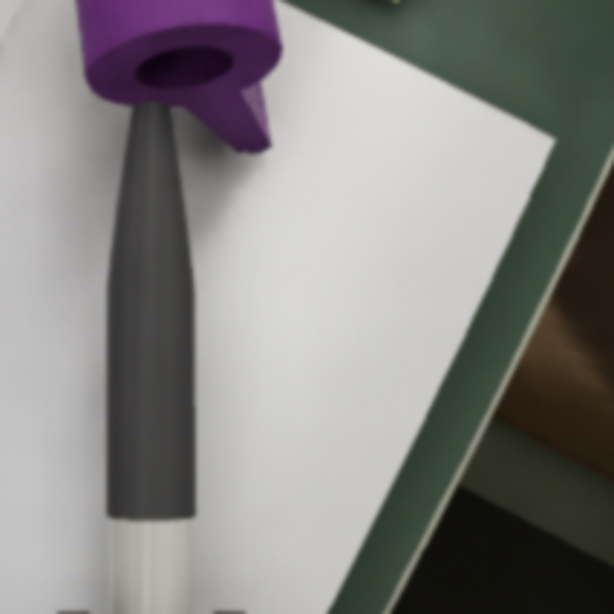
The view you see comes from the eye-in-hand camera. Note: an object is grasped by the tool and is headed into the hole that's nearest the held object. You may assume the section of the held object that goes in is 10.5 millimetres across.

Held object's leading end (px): (150, 103)
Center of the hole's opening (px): (184, 68)
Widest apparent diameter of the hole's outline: 99 px
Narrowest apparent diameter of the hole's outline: 40 px
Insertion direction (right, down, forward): [-0.15, -0.95, 0.28]
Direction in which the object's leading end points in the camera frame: [0.00, -1.00, 0.08]
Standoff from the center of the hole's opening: 3.1 mm
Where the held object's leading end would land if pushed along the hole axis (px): (147, 79)
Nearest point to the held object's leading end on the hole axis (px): (188, 92)
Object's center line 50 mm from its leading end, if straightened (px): (213, 520)
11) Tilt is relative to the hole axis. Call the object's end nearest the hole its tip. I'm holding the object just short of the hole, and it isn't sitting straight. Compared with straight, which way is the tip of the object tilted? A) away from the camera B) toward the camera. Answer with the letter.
B
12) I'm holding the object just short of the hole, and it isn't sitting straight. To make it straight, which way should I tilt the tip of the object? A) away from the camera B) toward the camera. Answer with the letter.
A
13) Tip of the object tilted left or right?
Right
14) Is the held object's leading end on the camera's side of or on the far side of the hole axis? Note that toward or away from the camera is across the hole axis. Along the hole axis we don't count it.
Far side
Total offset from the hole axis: 4.9 mm
